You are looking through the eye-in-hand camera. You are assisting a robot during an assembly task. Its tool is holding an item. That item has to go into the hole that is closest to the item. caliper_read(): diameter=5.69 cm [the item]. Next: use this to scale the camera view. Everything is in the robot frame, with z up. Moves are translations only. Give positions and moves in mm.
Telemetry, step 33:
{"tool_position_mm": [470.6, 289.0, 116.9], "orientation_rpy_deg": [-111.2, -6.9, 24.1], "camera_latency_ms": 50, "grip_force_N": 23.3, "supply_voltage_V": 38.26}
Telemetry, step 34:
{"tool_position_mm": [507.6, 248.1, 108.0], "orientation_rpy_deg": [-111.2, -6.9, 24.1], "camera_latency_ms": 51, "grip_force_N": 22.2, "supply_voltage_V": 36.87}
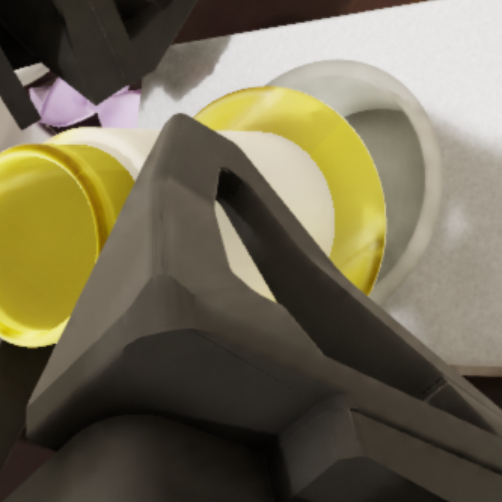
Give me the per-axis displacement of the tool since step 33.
[37.0, -40.9, -8.9]
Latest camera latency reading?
51 ms
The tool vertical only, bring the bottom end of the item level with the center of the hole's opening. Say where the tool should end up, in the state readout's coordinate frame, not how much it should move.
[507.6, 248.1, 81.0]
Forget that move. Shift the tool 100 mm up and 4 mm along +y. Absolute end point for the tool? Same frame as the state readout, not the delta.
[507.6, 252.1, 208.0]
